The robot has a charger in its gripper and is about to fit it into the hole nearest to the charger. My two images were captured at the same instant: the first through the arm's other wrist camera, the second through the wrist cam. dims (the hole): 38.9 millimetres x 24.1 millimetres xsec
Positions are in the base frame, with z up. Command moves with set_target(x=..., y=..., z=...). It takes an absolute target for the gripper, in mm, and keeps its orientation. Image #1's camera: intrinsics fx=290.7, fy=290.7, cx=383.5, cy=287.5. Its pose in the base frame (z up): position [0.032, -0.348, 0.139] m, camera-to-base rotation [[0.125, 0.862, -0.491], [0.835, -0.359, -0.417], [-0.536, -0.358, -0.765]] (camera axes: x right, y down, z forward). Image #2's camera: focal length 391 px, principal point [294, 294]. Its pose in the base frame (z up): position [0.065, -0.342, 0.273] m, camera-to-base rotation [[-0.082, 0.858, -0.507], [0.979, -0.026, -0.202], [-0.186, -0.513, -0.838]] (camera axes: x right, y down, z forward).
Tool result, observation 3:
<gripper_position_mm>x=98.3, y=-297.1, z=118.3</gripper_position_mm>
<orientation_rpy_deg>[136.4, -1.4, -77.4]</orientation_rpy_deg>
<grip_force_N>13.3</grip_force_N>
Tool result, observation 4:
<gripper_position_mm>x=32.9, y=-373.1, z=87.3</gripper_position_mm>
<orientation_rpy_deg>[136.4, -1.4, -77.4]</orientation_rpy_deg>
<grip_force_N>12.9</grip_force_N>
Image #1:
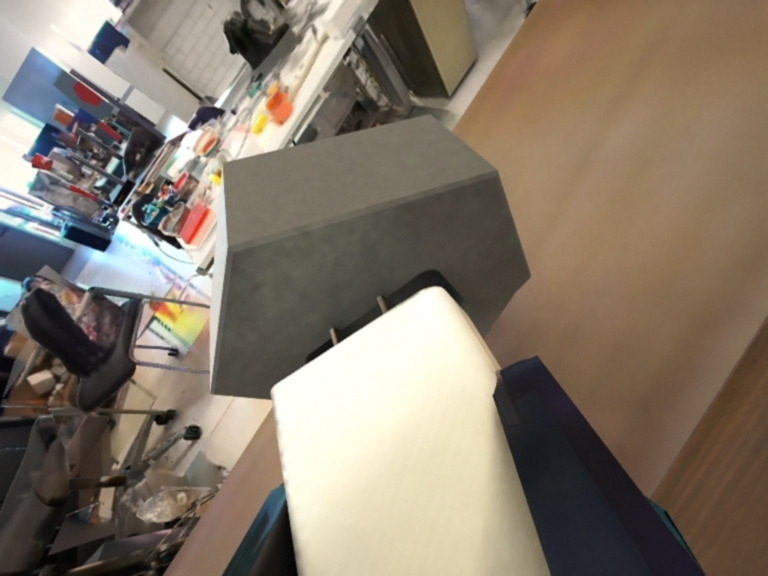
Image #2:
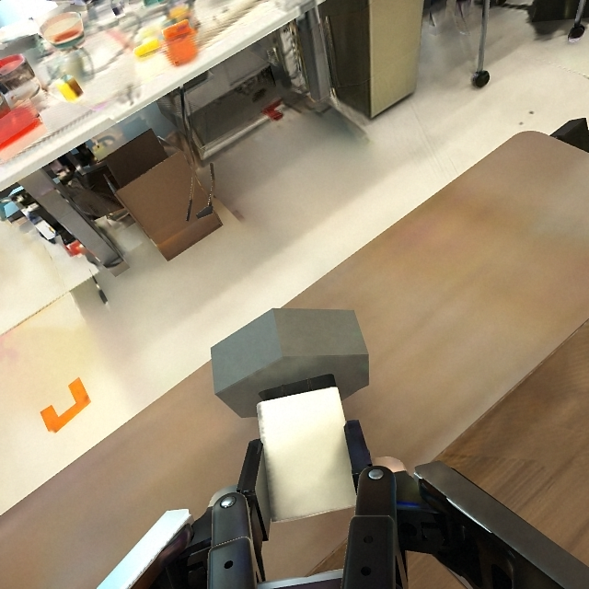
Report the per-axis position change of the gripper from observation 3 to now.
x=-65.4, y=-76.0, z=-31.0
